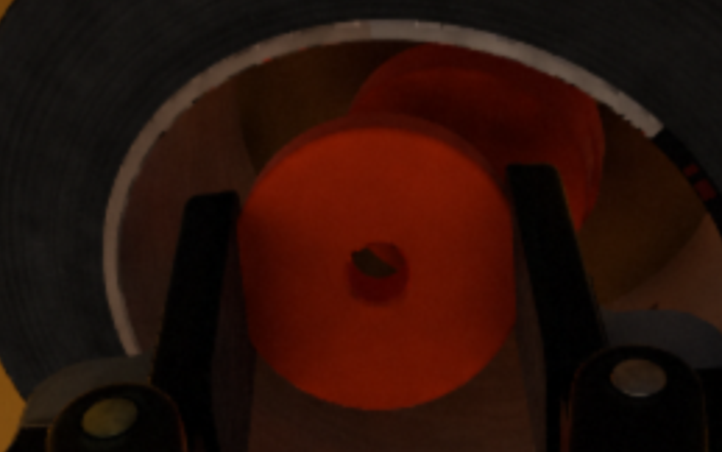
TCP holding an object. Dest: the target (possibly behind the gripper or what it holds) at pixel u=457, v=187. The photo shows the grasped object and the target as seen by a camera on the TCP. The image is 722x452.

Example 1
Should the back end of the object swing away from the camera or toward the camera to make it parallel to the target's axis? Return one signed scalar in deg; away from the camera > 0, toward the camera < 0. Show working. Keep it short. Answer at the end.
If it were straight, the object would be seen about 37° from end-on
It's seen about 18° from end-on
Its back end leans 37 - 18 = 19° toward the camera, so its leading end points away from the camera
Final answer: 19
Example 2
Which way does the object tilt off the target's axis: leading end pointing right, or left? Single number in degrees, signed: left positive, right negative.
6
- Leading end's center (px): (379, 249)
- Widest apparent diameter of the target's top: 262 px
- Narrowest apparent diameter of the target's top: 217 px
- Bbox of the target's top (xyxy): [329, 69, 587, 292]
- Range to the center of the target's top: 17.0 cm
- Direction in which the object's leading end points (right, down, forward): [-0.03, -0.27, 0.96]
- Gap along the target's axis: 16.4 mm
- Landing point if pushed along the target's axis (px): (403, 182)
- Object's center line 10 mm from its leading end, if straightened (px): (362, 296)
